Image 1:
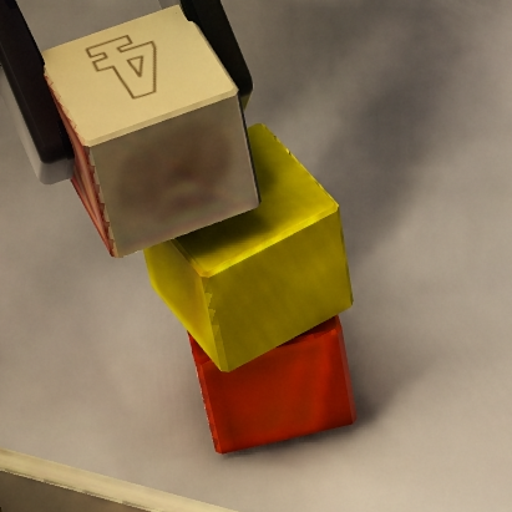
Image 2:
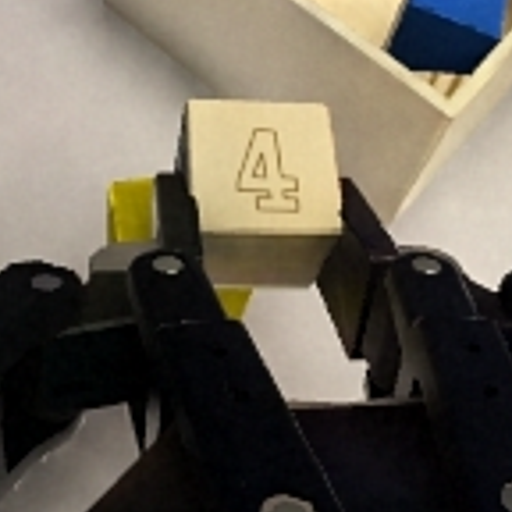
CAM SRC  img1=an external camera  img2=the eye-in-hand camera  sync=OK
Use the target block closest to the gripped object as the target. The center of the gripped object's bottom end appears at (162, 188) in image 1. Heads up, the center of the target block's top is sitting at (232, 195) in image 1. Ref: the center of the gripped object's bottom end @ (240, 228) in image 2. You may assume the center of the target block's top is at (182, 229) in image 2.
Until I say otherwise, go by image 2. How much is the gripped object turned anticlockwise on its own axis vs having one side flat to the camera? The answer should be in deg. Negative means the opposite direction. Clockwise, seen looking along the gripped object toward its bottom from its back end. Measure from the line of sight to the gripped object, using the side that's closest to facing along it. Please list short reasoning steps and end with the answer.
Across its bottom, its midline runs from (174, 227) to (305, 229)
Square to the camera, that would run from (178, 206) to (303, 250)
So it's rolled about 21° anticlockwise
=> +21
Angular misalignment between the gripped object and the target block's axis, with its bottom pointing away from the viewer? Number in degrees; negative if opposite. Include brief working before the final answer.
If it were straight, the gripped object would be seen about 30° from end-on
It's seen about 28° from end-on
Its back end leans 30 - 28 = 2° toward the viewer, so its bottom points away from the viewer
=> +2
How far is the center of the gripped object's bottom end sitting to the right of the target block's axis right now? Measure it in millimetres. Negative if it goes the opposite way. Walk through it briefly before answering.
Bottom at (240, 228), target block at (182, 229)
Gap along the axis ≈ 5.6 mm
Pushed straight on, it lands at (237, 240)
Its miss has a component of 55.3 px to the right
Scale that way ≈ 4.41 px/mm
Offset = 55.3 / 4.41 = 12.5 mm
=> +12.5
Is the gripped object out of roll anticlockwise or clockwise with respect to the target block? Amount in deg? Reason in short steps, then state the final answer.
Across its bottom, its midline runs from (174, 227) to (305, 229)
Matched to the target block, that would run from (175, 236) to (303, 220)
So it's rolled about 9° clockwise
=> 9 degrees clockwise
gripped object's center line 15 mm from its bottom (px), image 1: (148, 127)
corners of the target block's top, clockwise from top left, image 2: (107, 179), (232, 166), (261, 281), (126, 299)
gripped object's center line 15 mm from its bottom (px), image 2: (252, 196)
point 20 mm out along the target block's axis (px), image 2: (192, 183)
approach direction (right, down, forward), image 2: [-0.03, 0.57, 0.82]
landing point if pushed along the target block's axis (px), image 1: (167, 209)
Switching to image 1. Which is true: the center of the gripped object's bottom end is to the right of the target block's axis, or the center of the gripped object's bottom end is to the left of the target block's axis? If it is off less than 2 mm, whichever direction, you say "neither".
left
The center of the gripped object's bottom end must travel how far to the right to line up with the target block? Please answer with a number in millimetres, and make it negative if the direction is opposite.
+12.6
